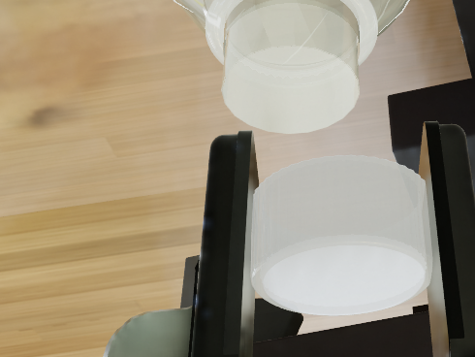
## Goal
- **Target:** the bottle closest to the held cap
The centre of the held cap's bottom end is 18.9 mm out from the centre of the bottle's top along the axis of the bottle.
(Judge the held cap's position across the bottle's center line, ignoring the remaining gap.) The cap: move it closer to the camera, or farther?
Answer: Closer

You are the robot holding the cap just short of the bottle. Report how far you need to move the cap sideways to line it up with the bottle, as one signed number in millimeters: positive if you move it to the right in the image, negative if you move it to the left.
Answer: -8.3 mm

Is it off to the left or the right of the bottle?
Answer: right

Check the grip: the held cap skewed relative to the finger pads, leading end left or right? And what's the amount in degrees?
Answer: 0°

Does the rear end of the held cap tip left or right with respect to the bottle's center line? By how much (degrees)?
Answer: 0°

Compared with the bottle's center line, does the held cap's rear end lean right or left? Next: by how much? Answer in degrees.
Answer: 0°

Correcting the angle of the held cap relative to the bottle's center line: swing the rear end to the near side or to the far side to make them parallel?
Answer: Near side

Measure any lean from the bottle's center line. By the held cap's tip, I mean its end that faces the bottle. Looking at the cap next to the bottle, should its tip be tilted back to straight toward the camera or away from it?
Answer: Its tip should be tilted back away from the camera.
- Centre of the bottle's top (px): [291, 92]
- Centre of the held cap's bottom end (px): [341, 201]
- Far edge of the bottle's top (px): [292, 134]
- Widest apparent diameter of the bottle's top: 137 px
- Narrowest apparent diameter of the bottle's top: 88 px
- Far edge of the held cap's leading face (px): [339, 241]
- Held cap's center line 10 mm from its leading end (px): [343, 259]
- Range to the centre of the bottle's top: 15.9 cm
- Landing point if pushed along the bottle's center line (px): [338, 109]
